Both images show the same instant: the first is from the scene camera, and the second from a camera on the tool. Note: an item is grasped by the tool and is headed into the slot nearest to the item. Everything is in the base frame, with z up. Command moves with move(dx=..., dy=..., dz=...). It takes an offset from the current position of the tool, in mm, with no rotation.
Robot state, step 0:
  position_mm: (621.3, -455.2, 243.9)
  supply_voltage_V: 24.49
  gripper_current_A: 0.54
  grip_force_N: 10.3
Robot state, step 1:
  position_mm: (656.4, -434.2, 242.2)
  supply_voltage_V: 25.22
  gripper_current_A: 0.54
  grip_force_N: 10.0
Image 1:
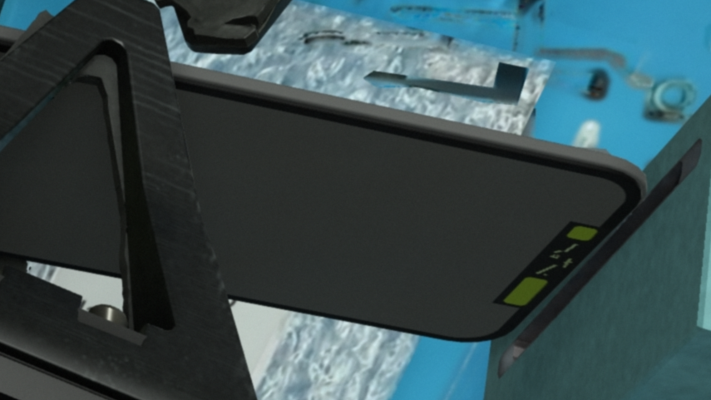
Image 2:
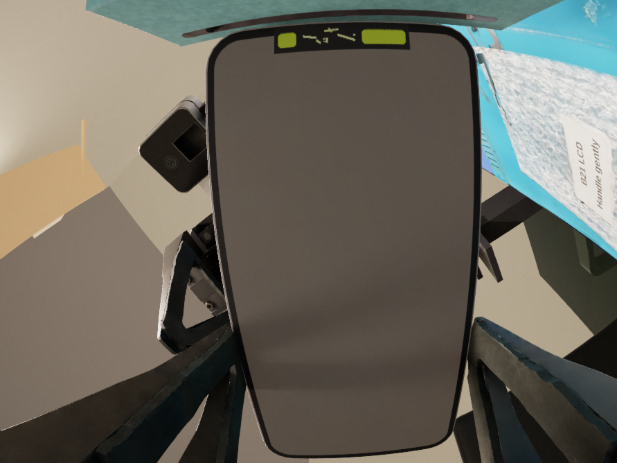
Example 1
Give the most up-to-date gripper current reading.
0.54 A
